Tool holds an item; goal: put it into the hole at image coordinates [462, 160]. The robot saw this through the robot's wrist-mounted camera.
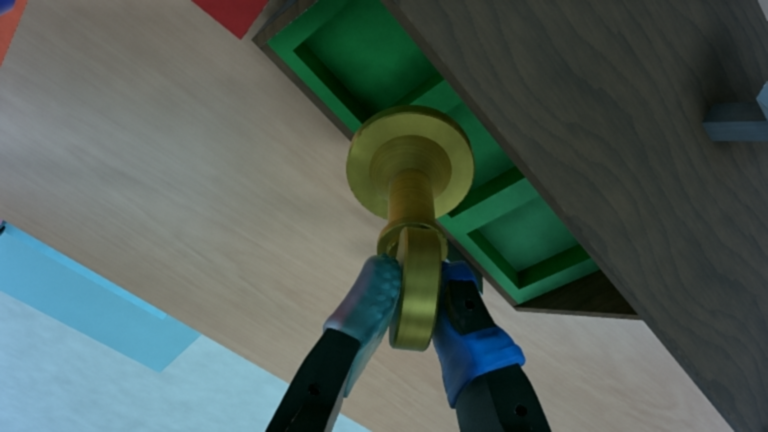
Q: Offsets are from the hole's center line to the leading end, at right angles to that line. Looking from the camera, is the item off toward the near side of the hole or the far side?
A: Near side
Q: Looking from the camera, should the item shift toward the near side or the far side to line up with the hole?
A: Far side
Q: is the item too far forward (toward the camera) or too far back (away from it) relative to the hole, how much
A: too far forward, 25.6 mm
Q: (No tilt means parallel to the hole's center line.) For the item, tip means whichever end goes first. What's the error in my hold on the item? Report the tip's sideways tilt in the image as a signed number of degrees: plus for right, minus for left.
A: -6°
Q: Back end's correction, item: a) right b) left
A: b
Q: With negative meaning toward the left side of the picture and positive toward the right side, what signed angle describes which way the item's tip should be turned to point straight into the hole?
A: +6°
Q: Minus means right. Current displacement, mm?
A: 18.4 mm
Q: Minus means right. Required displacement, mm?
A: -18.4 mm
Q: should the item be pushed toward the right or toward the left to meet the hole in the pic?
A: toward the right
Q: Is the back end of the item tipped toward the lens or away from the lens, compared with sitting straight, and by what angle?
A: Toward the lens, 4°
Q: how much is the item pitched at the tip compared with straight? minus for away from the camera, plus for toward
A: -4°
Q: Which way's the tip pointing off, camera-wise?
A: Away from the camera.
